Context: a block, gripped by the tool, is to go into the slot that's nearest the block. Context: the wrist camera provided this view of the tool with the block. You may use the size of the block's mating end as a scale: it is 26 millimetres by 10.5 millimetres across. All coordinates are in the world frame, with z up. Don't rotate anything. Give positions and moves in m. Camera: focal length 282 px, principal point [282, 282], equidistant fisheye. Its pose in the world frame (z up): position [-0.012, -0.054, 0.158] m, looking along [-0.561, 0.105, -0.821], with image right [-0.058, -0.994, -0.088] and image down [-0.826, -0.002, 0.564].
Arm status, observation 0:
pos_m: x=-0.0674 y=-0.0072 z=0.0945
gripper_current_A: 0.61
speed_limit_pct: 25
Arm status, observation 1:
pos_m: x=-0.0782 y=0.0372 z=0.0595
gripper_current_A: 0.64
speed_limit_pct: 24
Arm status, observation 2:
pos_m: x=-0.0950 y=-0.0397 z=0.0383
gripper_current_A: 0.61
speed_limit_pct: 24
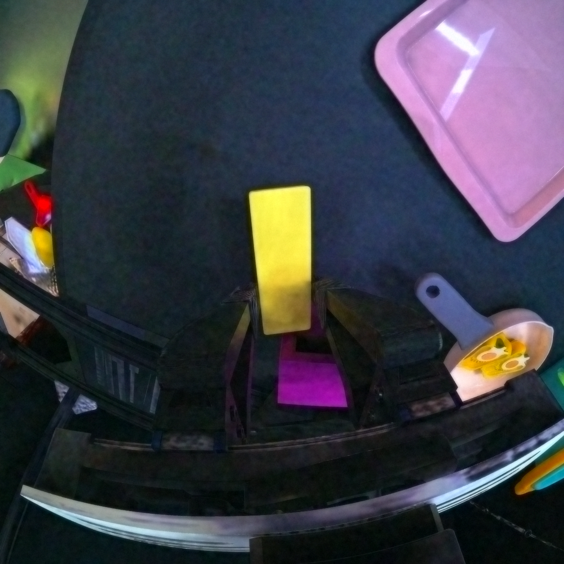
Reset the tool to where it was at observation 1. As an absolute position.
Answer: x=-0.0782 y=0.0372 z=0.0595
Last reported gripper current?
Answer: 0.61 A
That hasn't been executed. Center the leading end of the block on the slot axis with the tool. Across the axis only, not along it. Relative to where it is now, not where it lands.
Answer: x=-0.0017 y=-0.0199 z=0.0075
